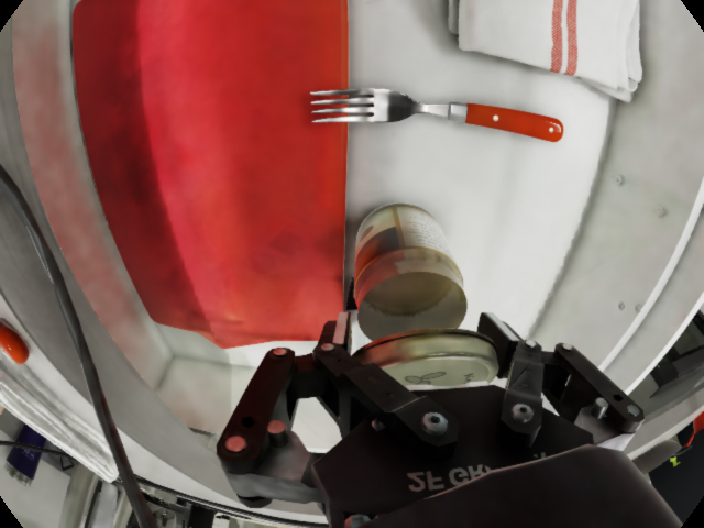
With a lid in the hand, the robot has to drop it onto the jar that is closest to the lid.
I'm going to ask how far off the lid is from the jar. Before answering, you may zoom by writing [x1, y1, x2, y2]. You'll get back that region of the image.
[300, 150, 580, 430]
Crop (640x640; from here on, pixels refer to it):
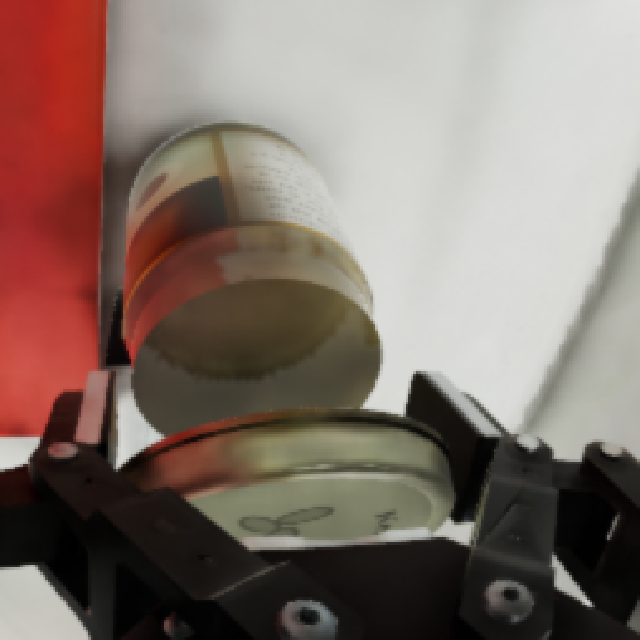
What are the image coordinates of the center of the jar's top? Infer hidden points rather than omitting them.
(258, 380)
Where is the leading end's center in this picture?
(280, 492)
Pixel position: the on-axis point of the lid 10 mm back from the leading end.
(284, 535)
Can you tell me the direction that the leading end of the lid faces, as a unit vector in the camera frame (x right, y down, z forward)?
[0.03, -0.73, 0.68]
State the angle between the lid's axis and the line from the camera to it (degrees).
67 degrees
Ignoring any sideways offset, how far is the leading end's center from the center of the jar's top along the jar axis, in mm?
39.0 mm
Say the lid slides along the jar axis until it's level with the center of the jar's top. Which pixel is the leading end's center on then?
(259, 368)
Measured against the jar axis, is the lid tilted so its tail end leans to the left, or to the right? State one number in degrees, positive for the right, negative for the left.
-3
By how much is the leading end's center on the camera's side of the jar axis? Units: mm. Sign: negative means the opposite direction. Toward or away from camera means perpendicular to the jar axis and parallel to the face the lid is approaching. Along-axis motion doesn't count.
4.2
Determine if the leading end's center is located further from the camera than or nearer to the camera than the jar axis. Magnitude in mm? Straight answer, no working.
nearer, 4.2 mm
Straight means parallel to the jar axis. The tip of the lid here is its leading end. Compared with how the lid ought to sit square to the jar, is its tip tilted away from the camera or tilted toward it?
Toward it
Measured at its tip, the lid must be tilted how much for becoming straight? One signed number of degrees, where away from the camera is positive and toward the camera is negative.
+11°
